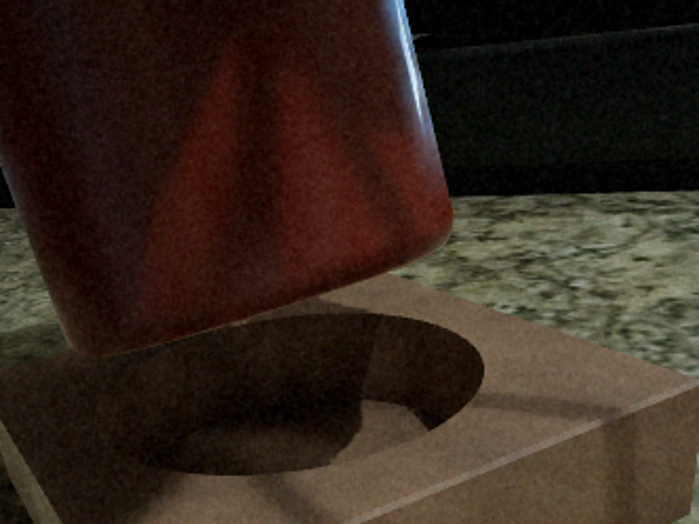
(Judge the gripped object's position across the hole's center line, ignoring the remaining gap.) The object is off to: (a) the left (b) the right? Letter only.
a
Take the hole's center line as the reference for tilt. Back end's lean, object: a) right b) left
b
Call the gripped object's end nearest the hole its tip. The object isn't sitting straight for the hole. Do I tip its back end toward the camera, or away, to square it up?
Toward
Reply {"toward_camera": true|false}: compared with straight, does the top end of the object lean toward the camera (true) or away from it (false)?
{"toward_camera": false}
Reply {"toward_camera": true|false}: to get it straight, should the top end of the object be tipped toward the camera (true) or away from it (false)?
{"toward_camera": true}
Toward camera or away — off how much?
2.8 mm away from the camera.
